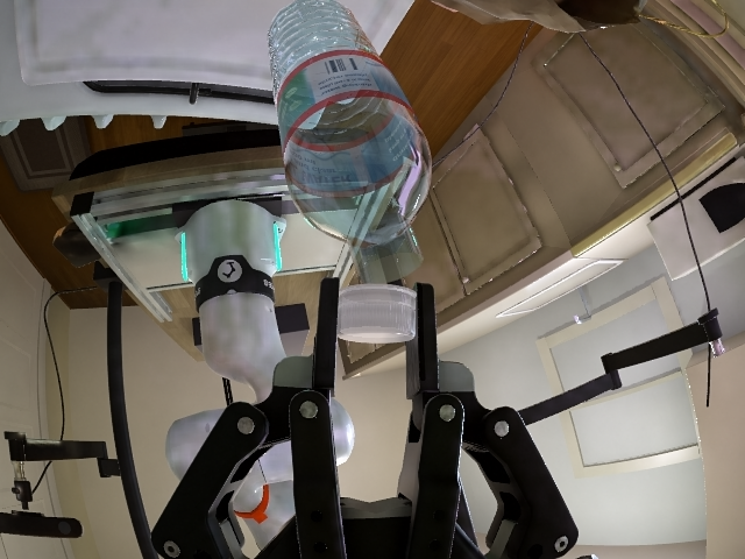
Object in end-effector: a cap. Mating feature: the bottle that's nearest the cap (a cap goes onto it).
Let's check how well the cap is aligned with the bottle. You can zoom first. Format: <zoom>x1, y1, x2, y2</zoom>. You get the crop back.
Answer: <zoom>280, 210, 460, 390</zoom>
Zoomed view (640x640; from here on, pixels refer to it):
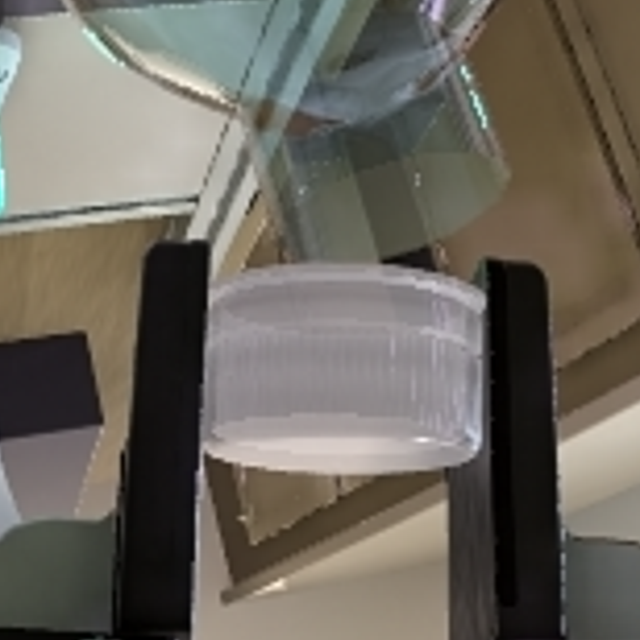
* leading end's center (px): (342, 305)
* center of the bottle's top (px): (394, 213)
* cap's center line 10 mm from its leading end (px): (340, 406)
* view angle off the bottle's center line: 68 degrees
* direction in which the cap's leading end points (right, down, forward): [0.02, -0.95, 0.31]

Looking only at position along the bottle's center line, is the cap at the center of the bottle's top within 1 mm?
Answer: no
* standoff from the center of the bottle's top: 8 mm
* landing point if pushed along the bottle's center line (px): (321, 230)

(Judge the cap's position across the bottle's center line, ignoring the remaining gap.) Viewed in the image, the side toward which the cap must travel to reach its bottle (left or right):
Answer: Right

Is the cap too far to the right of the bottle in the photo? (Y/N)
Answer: N

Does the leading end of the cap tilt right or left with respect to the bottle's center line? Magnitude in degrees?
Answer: 16 degrees right

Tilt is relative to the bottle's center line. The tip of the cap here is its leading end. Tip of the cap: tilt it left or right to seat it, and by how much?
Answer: Left by 16°

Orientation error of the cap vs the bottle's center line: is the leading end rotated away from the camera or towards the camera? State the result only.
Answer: towards

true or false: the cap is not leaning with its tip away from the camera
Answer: true

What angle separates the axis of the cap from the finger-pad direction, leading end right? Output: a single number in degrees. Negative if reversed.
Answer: 0
